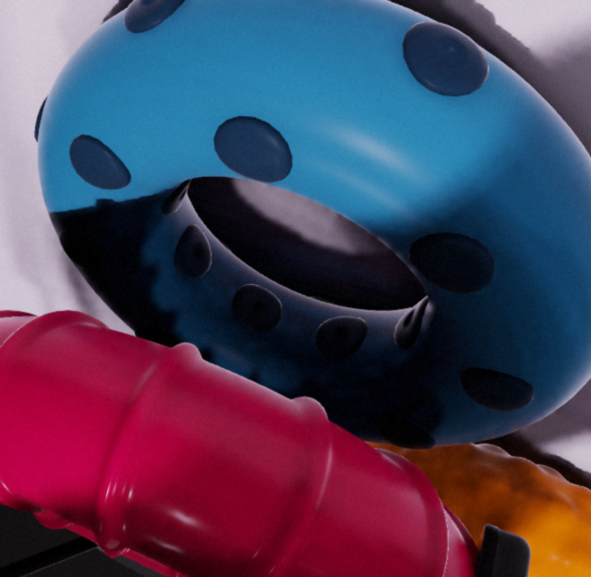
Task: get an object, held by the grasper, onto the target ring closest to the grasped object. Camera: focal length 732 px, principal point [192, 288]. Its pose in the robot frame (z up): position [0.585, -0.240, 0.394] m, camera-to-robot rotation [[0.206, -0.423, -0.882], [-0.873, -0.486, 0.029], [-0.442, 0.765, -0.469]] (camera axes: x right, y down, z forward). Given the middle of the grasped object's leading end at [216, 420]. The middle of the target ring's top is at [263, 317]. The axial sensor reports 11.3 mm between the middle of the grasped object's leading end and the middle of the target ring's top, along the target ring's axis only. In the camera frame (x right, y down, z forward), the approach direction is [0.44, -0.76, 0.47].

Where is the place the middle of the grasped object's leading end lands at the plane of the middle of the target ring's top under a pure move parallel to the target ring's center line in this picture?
[242, 367]
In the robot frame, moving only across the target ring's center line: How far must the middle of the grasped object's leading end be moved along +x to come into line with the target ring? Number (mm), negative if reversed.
20
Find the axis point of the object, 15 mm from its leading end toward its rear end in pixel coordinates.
[181, 502]
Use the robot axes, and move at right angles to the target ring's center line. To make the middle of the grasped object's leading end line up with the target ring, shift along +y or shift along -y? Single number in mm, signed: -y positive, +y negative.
-2
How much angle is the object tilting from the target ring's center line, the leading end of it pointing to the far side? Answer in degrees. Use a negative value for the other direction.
-7
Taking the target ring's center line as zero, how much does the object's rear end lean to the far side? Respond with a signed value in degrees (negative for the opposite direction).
7
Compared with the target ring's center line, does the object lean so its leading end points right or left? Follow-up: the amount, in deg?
3° left
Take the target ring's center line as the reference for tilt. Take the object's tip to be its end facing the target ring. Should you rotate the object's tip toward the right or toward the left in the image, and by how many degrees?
Toward the right, 3°
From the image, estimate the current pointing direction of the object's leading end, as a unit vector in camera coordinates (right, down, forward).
[0.40, -0.84, 0.36]
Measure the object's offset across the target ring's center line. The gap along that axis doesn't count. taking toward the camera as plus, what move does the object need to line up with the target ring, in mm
+20 mm
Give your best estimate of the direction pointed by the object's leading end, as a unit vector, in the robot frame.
[0.12, 0.07, -0.99]
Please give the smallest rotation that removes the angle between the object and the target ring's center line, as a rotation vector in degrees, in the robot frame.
[-4, 7, 0]
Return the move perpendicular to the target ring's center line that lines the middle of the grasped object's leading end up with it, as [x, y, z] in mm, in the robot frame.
[20.3, 2.4, 0.0]
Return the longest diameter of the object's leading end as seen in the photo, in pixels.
473
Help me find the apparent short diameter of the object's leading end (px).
108
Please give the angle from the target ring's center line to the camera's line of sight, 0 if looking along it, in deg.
61
